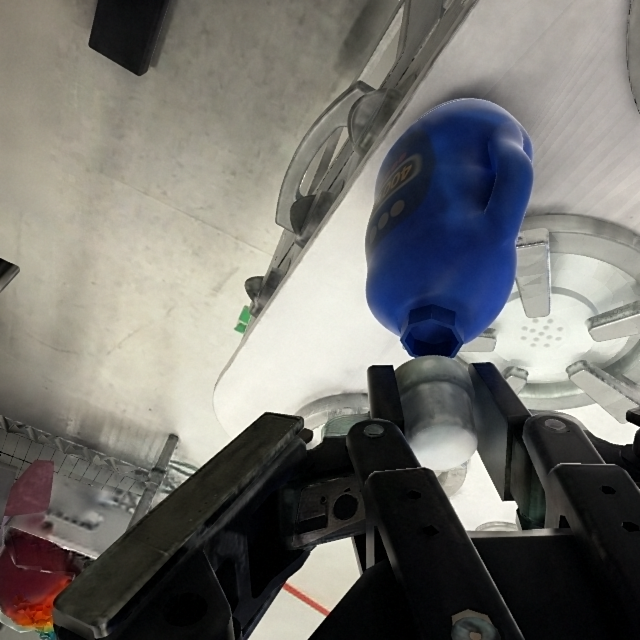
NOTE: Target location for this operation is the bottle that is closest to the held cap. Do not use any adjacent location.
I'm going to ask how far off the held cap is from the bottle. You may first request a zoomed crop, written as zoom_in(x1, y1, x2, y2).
zoom_in(330, 240, 550, 460)
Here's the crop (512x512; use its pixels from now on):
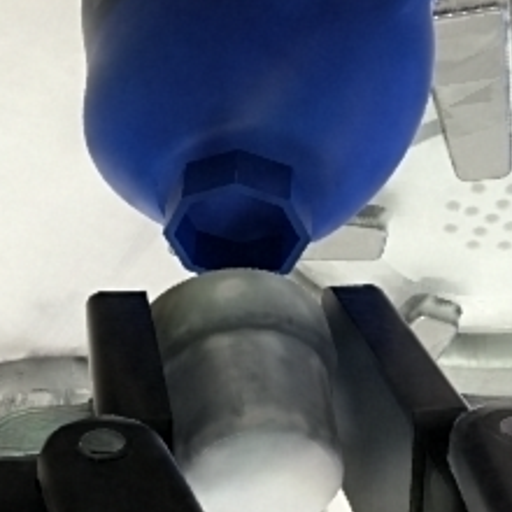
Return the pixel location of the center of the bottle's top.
[235, 237]
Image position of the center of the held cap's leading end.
[228, 339]
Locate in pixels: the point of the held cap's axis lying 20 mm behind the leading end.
[255, 460]
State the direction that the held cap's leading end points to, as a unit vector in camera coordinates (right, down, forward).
[-0.01, -0.59, 0.81]
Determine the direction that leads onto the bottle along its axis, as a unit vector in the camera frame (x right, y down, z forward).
[0.19, -0.69, 0.69]
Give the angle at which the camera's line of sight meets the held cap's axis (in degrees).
44°
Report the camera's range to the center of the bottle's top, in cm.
18.8 cm
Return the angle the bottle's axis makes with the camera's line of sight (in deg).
46°
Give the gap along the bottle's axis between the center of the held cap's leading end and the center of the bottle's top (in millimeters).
17.8 mm
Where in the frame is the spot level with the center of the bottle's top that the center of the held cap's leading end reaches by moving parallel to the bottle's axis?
[236, 238]
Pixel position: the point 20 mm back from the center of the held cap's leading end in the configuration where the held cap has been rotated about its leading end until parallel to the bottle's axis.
[217, 473]
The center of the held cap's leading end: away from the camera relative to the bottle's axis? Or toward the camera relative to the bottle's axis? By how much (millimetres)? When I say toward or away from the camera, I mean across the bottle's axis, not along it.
Away, 0.1 mm
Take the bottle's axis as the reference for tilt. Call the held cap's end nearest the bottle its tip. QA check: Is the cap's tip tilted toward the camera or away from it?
The tip is tilted 8° away from the camera.
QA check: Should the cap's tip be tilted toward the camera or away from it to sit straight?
The tip should be tilted 8° toward the camera.
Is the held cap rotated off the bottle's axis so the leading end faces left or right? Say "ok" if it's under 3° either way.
Left
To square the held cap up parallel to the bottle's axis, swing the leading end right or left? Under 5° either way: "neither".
Right
